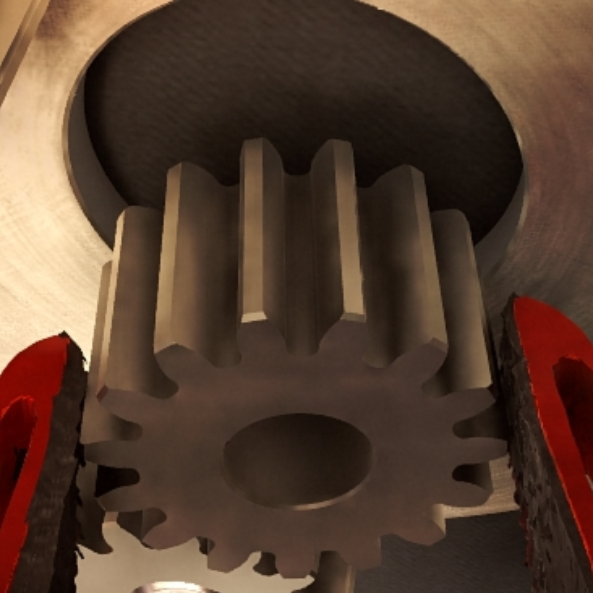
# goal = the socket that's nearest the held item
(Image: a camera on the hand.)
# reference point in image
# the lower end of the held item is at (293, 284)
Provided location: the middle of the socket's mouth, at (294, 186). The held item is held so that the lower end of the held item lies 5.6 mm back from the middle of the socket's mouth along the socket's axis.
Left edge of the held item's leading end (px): (102, 265)
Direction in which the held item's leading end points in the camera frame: [-0.07, -0.72, 0.69]
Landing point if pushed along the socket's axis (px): (300, 248)
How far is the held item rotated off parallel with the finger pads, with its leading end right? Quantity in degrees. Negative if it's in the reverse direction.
0
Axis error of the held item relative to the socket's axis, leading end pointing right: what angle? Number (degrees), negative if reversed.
-9
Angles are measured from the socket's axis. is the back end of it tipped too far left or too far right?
right
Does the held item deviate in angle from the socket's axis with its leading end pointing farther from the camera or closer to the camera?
Farther
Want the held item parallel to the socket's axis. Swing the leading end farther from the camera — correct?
No
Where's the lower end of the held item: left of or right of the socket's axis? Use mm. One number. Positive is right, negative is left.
+2.0
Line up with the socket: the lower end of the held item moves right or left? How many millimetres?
Left, 2.0 mm
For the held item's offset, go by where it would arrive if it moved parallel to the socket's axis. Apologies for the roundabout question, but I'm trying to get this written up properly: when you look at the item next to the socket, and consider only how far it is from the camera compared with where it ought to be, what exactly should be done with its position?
Move it closer to the camera
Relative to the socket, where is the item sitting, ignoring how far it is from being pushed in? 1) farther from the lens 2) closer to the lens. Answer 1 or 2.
1
